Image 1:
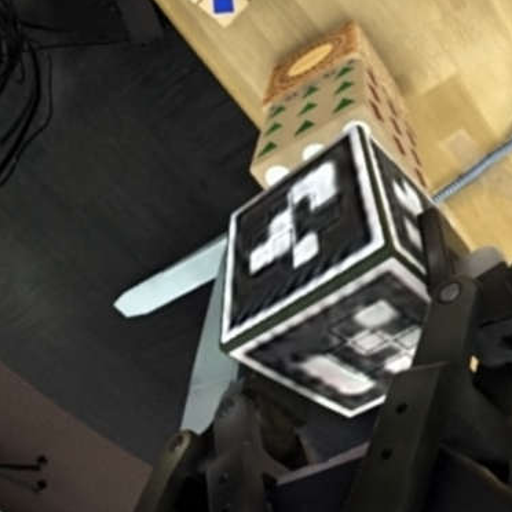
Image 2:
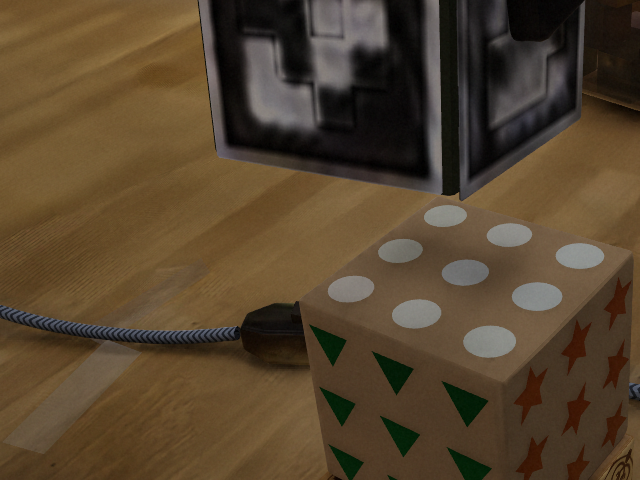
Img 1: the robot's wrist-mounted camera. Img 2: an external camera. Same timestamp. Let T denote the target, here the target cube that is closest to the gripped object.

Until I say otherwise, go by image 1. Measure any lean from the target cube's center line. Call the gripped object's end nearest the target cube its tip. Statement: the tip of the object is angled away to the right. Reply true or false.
false
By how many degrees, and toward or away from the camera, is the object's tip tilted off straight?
5 degrees, toward the camera.
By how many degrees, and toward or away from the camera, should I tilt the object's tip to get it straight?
5 degrees, away from the camera.
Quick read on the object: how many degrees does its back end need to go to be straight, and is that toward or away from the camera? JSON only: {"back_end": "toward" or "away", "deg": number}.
{"back_end": "toward", "deg": 5}
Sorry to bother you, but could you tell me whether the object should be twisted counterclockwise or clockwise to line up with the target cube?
Clockwise
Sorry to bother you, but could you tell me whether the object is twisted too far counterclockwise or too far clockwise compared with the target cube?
Counterclockwise
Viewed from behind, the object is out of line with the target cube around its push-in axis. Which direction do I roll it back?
Clockwise
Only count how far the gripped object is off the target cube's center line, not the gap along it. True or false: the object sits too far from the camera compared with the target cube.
False
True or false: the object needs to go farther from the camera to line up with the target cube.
True
